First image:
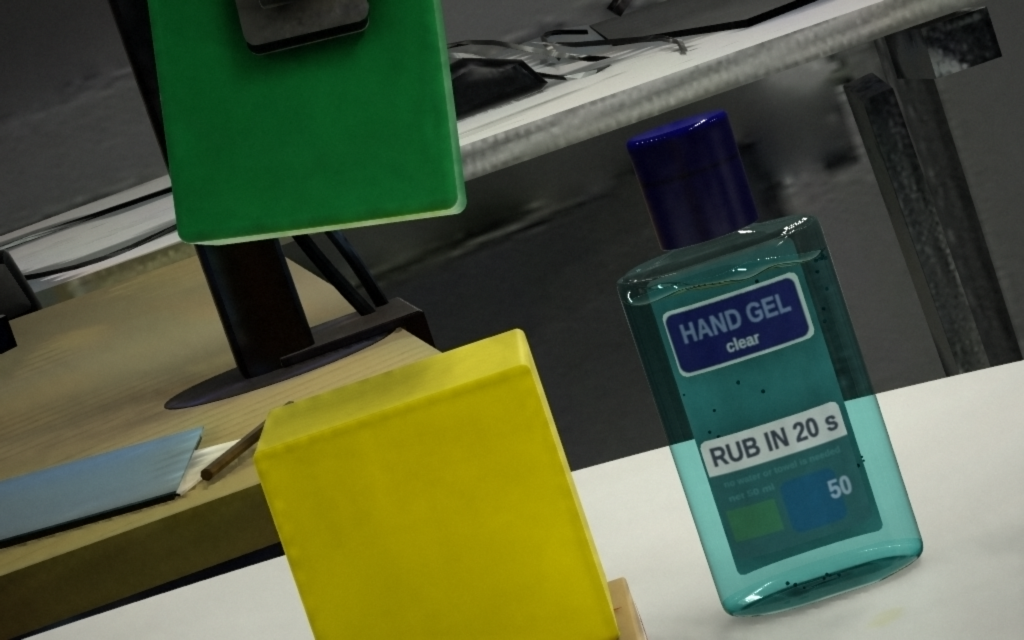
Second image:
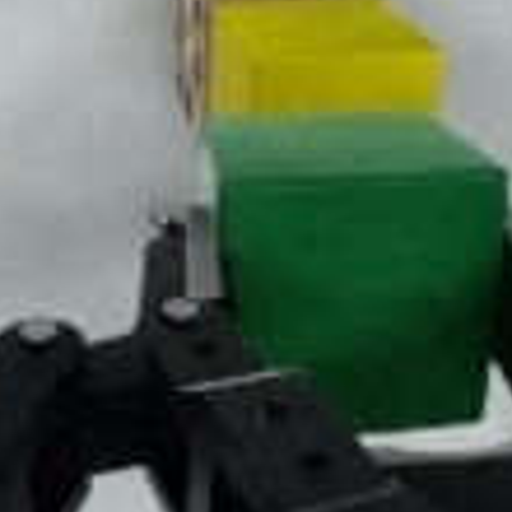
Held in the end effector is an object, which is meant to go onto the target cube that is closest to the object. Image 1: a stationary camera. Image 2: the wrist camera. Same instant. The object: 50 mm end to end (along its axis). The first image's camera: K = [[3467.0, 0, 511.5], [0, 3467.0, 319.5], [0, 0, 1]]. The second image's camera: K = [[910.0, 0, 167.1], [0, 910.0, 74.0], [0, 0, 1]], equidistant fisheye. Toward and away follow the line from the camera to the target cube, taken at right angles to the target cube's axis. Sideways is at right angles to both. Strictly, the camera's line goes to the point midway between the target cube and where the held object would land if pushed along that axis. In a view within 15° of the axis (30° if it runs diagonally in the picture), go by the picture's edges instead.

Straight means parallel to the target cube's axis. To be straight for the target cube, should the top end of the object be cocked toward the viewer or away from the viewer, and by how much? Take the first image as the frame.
Toward the viewer, 6°

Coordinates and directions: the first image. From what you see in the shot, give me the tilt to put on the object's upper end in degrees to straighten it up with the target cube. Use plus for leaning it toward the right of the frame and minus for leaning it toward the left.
-11°

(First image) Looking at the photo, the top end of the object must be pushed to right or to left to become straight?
left

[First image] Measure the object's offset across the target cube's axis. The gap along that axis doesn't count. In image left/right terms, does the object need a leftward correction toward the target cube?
No

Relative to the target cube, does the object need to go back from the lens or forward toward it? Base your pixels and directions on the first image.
Forward toward the lens, 16.9 mm.

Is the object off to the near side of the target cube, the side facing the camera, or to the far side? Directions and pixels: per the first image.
far
